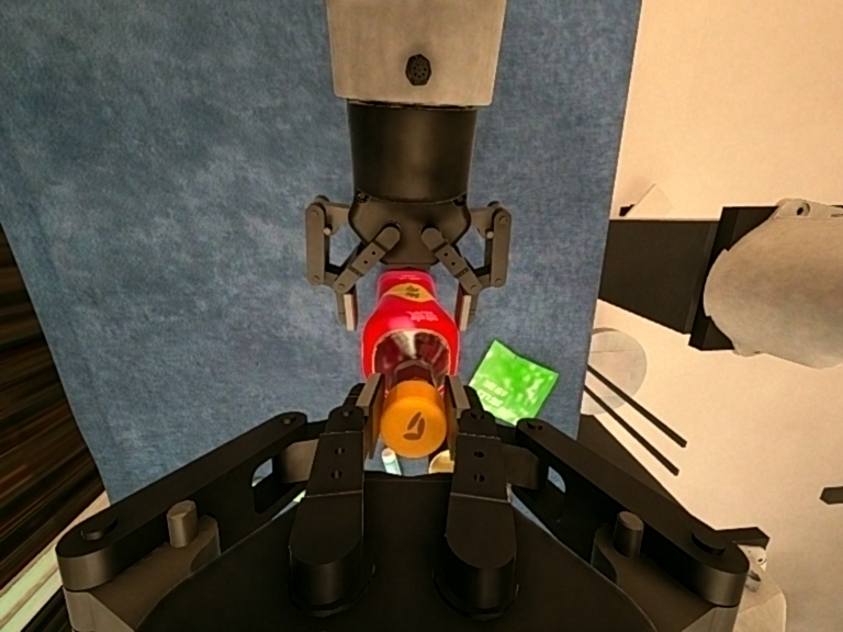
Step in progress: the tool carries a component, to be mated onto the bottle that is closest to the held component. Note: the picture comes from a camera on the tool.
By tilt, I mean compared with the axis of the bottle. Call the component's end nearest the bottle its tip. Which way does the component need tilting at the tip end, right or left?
Left
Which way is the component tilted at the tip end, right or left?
Right
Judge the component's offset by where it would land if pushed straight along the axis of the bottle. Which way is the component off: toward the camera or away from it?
Away from the camera, 2.5 mm.
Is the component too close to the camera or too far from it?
Too far
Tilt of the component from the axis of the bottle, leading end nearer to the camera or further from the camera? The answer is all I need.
further
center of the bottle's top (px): [415, 399]
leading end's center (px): [413, 408]
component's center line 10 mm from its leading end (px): [413, 419]
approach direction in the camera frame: [-0.07, -0.30, 0.95]
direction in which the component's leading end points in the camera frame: [-0.01, -0.21, 0.98]
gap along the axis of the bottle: 0.46 cm
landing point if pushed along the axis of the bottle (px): [413, 403]
